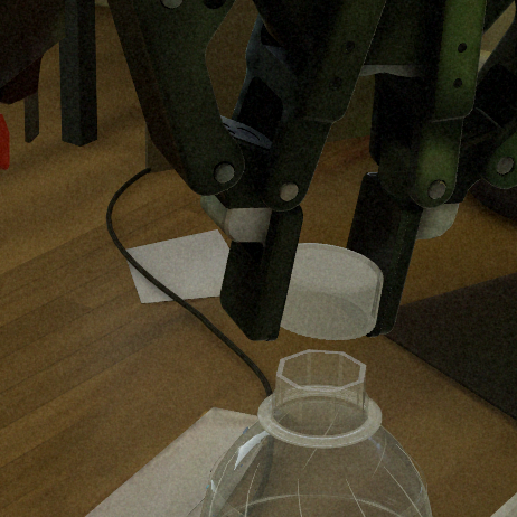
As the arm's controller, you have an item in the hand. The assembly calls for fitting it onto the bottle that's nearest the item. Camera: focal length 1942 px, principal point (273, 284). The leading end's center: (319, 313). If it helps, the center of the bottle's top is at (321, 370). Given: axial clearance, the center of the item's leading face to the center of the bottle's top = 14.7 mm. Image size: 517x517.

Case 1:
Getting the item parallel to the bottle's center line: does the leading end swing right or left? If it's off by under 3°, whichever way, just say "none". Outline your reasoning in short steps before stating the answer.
Leading end at (319, 313)
10 mm back along its center line: (325, 278)
If it were straight, that would be at (320, 277)
The difference has a component of 5.4 px right
At about 3.99 px/mm, that's 5.4 / 3.99 = 1.4 mm
Its rear end leans asin(1.4 / 10) = 8° that way, so its leading end points left
=> right
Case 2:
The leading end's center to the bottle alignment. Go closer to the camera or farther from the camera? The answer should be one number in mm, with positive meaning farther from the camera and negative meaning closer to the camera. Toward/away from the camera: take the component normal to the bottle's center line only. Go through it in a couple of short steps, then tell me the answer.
Leading end at (319, 313), bottle at (321, 370)
Gap along the axis ≈ 14.7 mm
Pushed straight on, it lands at (317, 365)
Its miss has a component of 4.8 px farther from the camera
Scale that way ≈ 1.82 px/mm
Offset = 4.8 / 1.82 = 2.6 mm
=> -2.6
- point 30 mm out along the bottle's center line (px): (324, 263)
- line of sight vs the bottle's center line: 62°
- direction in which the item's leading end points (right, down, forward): [-0.15, 0.89, 0.42]
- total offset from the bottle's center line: 2.8 mm
